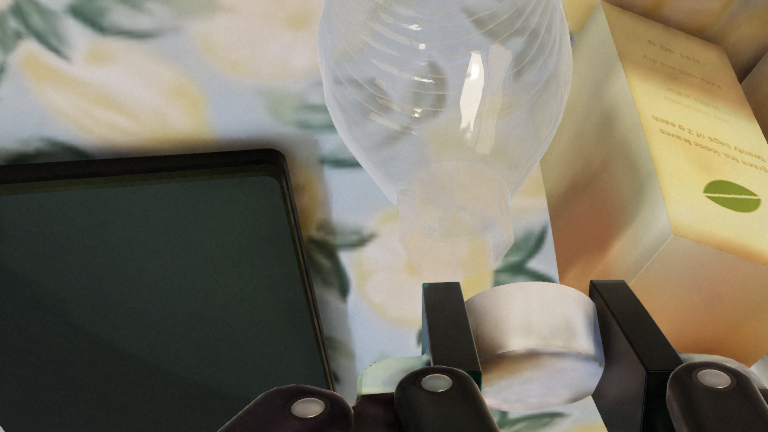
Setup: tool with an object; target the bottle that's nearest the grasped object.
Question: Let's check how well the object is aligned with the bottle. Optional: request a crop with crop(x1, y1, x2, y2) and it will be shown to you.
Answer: crop(330, 42, 720, 432)
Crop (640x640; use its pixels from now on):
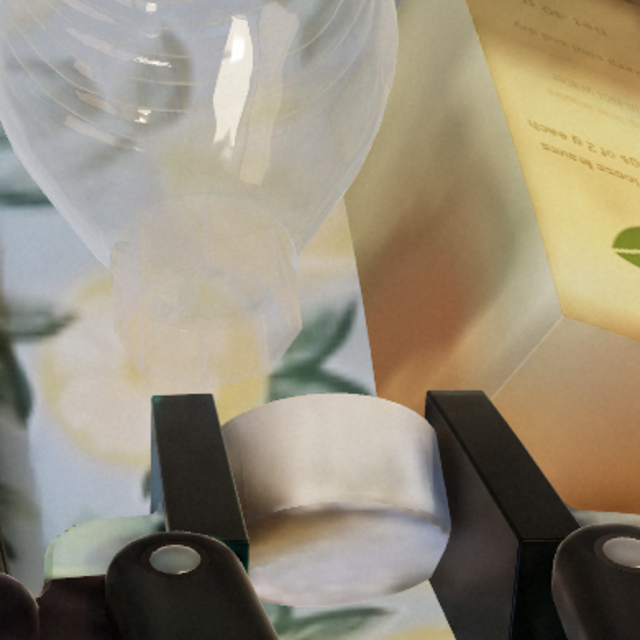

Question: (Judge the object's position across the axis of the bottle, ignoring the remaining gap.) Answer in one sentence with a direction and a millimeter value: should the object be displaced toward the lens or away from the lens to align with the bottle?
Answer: It should be displaced 6.7 mm toward the lens.

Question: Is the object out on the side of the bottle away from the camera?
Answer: Yes

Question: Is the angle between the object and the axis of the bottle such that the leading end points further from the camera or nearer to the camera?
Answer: nearer

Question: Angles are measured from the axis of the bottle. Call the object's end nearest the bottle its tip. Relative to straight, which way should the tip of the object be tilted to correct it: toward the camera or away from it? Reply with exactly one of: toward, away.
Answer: away

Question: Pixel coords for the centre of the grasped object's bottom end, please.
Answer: (317, 450)

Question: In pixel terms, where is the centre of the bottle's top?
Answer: (206, 328)

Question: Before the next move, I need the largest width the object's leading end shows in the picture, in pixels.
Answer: 242

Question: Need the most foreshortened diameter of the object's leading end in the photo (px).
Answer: 115

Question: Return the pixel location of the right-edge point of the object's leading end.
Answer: (440, 440)

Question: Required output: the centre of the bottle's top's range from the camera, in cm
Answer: 17.7 cm

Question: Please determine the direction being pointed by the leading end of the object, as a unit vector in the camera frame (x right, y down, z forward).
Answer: [-0.01, -0.81, 0.58]

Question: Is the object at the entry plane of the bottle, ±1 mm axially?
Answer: no

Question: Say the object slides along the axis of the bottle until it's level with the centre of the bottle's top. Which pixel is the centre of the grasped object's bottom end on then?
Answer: (305, 356)

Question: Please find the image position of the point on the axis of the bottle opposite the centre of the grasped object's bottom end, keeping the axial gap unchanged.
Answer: (212, 421)
